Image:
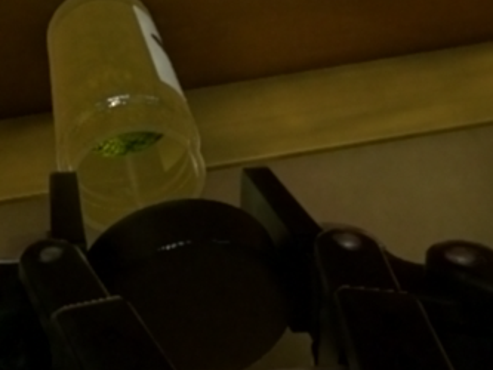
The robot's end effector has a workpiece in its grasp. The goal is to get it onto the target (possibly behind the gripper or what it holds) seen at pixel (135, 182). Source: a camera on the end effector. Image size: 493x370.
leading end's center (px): (177, 274)
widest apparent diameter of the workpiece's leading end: 200 px
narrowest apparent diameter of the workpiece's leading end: 139 px
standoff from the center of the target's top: 34.3 mm
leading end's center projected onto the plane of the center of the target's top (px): (148, 170)
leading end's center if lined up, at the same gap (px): (161, 287)
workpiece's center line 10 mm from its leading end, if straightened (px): (188, 313)

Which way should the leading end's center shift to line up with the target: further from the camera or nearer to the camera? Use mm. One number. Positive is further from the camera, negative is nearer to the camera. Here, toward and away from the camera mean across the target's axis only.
2.9

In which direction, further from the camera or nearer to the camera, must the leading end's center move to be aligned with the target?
further

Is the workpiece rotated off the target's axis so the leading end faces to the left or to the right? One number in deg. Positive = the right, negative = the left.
0
